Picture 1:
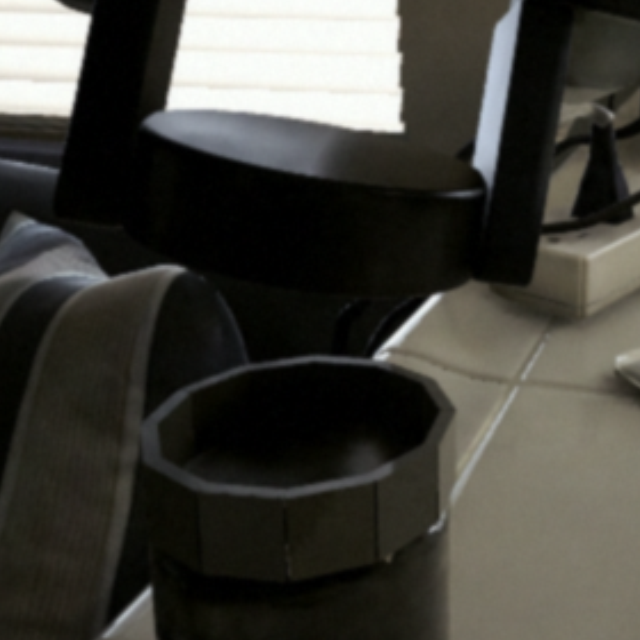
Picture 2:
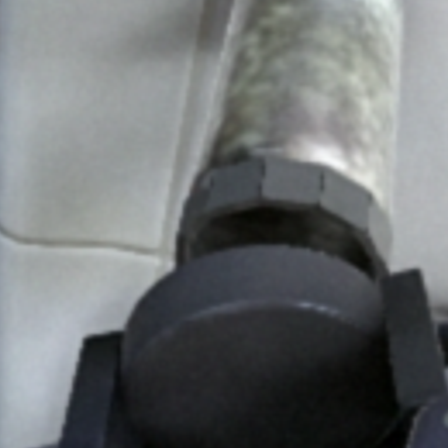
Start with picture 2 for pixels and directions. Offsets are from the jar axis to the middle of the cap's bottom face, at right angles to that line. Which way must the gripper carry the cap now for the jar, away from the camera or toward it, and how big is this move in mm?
Away from the camera, 7 mm.

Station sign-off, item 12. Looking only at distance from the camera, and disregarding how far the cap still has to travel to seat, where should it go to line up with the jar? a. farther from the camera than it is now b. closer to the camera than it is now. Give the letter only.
a

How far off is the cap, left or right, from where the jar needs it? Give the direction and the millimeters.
1 mm left

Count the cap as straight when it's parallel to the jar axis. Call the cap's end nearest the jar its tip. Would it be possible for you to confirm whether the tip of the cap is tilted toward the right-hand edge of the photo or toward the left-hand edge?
It is tilted toward the left-hand edge.

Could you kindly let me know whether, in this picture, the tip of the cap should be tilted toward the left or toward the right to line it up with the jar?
The tip should be tilted toward the right.

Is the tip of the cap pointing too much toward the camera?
No

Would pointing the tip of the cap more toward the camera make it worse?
No

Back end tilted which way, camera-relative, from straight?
Toward the camera.
